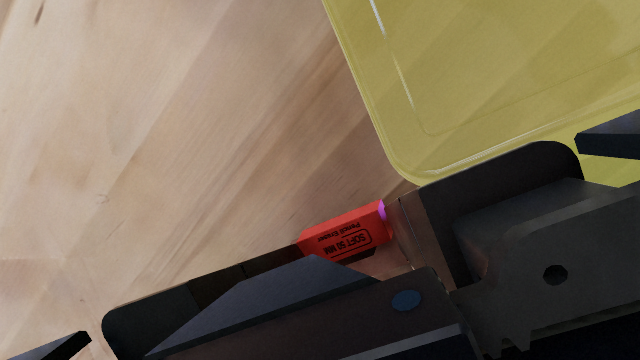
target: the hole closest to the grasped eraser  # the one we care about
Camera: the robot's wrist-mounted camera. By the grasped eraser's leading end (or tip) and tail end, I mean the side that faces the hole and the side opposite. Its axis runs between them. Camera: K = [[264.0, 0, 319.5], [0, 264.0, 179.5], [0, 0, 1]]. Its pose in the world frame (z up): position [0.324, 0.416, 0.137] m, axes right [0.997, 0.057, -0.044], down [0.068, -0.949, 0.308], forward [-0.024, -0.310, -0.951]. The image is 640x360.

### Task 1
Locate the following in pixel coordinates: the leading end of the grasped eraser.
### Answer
[354, 248]

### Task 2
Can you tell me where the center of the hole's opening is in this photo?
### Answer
[335, 262]

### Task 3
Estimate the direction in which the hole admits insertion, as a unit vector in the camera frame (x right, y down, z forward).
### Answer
[0.42, 0.87, 0.26]

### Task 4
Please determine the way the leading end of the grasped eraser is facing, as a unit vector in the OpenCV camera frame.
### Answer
[0.43, 0.77, 0.47]

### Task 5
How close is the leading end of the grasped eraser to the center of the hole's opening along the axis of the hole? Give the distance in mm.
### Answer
2 mm

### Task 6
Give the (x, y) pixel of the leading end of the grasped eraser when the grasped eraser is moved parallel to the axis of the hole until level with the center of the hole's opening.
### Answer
[356, 252]

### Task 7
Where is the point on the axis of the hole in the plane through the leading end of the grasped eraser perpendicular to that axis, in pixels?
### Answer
[333, 259]

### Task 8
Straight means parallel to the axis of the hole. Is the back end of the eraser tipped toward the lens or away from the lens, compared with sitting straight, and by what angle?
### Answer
Toward the lens, 13.0°

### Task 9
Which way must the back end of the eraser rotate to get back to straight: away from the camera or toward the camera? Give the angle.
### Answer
Away from the camera, 13.0°

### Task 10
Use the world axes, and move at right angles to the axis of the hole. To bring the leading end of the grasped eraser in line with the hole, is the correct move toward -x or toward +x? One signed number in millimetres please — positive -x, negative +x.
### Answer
10

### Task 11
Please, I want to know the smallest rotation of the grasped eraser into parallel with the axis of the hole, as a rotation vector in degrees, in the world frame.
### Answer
[-12, -6, 0]

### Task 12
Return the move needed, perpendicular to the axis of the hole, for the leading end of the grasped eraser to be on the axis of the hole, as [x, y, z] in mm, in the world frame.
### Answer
[-9.8, -5.3, 2.0]

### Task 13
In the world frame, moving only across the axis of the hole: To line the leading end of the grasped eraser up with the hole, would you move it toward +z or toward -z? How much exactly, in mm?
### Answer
+z, 2 mm
